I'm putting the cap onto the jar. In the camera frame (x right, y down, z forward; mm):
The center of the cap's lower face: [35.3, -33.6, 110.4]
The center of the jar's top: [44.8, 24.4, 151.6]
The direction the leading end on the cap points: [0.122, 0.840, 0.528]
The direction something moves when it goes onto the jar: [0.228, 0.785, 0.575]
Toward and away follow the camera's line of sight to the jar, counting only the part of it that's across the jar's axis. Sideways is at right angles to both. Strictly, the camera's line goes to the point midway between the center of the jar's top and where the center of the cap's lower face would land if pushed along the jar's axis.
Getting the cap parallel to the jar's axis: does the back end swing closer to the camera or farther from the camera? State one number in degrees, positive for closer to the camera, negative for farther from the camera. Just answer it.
5
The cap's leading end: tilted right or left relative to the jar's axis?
left
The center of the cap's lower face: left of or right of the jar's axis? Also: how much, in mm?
right, 6.7 mm
